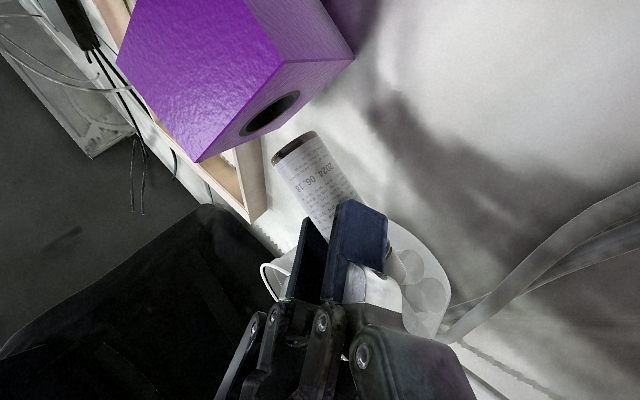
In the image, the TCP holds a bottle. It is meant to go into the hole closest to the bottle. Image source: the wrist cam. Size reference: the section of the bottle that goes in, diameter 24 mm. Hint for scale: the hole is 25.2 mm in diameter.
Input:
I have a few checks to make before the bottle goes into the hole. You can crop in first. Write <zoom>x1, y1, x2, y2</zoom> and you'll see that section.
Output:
<zoom>230, 60, 430, 260</zoom>
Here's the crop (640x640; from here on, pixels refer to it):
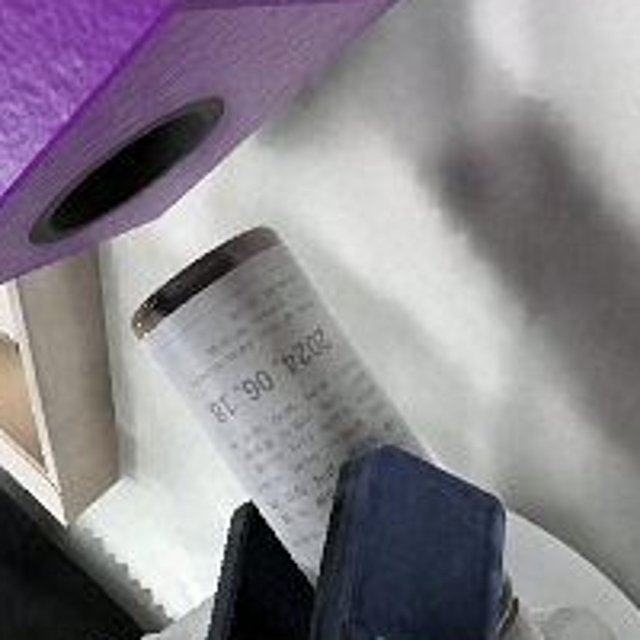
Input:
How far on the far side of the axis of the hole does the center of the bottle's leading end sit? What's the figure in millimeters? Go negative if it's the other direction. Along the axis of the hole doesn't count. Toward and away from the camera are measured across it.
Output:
3
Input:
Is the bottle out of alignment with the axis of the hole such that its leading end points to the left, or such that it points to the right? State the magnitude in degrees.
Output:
Right, 1°
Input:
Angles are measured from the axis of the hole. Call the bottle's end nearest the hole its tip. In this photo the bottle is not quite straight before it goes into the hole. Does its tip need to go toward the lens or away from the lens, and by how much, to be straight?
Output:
Toward the lens, 3°
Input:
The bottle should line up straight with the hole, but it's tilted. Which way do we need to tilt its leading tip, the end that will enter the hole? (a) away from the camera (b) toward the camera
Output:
b
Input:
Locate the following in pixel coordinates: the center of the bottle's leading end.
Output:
(197, 271)
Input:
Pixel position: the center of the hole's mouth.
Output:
(128, 174)
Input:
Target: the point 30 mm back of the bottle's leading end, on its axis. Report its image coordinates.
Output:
(322, 452)
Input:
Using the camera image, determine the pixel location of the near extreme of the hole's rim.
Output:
(114, 154)
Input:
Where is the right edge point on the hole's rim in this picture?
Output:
(207, 116)
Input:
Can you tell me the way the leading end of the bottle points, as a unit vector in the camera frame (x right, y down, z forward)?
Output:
[-0.57, -0.82, -0.10]
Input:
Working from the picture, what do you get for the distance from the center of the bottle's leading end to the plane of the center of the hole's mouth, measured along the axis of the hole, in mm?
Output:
15 mm
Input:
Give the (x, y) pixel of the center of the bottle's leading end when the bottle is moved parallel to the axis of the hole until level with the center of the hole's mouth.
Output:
(131, 178)
